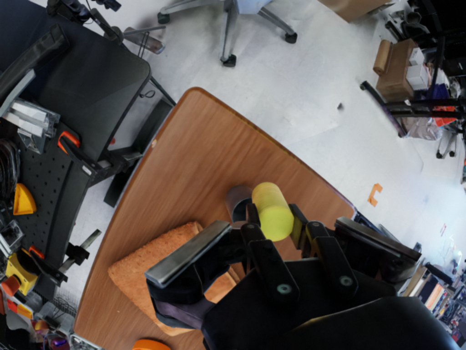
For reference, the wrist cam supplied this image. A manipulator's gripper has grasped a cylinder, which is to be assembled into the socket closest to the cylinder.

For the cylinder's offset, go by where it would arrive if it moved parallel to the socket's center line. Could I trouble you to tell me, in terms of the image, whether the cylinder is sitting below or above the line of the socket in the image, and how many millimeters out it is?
Above, 28.7 mm

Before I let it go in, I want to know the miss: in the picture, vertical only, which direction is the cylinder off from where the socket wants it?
Up

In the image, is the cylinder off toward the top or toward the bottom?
Top

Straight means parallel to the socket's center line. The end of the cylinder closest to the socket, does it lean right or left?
It leans right.

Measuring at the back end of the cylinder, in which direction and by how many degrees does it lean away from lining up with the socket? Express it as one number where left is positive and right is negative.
+11°

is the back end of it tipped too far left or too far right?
left

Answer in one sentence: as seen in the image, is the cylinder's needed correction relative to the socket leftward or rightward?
Its needed correction is leftward.

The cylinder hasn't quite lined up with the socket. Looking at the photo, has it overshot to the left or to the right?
It has overshot to the right.

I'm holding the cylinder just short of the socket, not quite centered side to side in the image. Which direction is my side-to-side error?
Rightward.

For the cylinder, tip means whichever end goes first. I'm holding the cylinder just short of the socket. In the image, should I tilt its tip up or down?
Down
